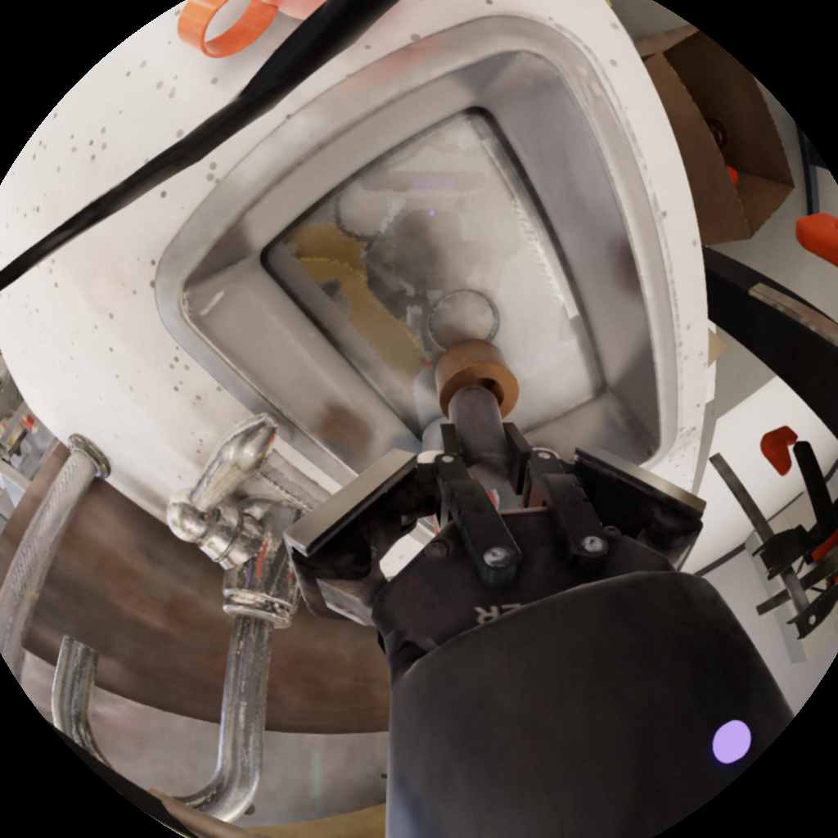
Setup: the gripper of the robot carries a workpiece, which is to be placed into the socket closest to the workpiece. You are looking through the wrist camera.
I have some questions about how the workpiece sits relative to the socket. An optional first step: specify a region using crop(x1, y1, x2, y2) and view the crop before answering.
crop(400, 360, 560, 520)
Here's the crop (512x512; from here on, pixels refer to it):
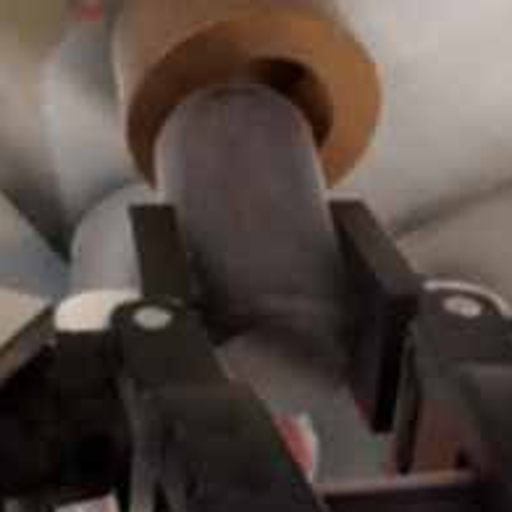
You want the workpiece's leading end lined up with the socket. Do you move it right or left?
right
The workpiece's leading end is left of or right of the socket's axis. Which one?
left
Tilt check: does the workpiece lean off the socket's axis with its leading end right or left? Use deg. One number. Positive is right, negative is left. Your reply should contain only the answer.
4
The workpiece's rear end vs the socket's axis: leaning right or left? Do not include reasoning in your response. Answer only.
left
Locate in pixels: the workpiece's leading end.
[231, 135]
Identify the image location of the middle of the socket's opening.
[256, 122]
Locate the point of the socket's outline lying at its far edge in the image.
[272, 179]
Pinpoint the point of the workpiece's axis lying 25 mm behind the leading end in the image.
[248, 233]
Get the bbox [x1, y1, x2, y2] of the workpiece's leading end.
[162, 79, 299, 186]
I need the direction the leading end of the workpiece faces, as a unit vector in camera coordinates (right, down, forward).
[0.01, -0.67, 0.74]
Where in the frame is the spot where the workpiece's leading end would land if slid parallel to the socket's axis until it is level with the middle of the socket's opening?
[229, 128]
